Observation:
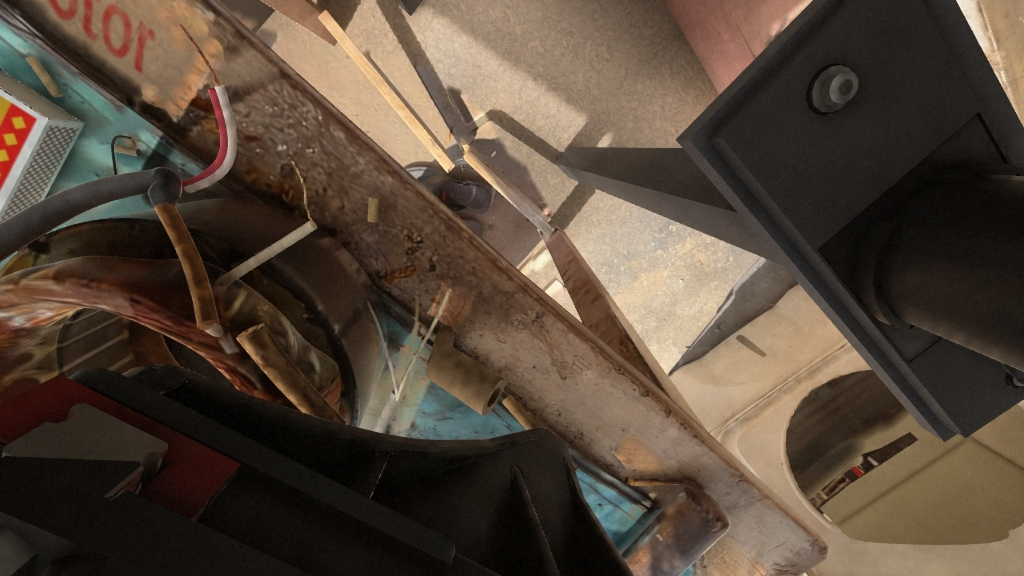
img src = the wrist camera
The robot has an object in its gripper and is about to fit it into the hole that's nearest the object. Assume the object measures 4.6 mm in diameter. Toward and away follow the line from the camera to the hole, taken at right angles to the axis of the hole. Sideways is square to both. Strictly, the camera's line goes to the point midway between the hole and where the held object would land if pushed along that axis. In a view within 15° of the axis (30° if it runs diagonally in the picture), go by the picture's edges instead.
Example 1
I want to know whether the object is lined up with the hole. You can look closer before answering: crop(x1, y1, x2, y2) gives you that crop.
crop(460, 350, 560, 450)
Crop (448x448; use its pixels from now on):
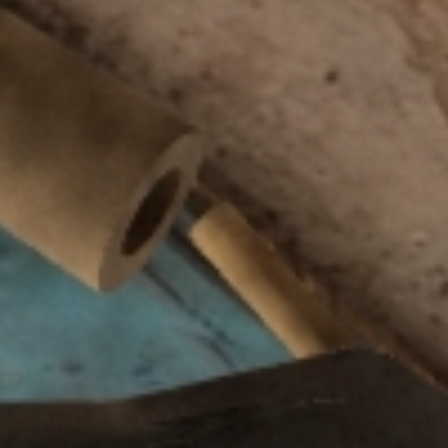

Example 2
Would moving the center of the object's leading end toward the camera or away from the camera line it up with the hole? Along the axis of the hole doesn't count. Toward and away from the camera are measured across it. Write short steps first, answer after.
Leading end at (209, 219), hole at (152, 211)
Gap along the axis ≈ 7.1 mm
Pushed straight in, it lands at (144, 178)
Its miss has a component of 24.7 px toward the camera
Scale that way ≈ 3.06 px/mm
Offset = 24.7 / 3.06 = 8.1 mm
Answer: Away

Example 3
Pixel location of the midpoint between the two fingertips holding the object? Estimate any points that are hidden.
(302, 373)

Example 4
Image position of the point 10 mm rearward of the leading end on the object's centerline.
(286, 305)

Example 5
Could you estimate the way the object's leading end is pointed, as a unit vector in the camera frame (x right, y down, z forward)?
[-0.66, -0.61, 0.43]

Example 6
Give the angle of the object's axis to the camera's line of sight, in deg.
75 deg

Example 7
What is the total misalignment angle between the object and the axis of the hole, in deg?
15 deg
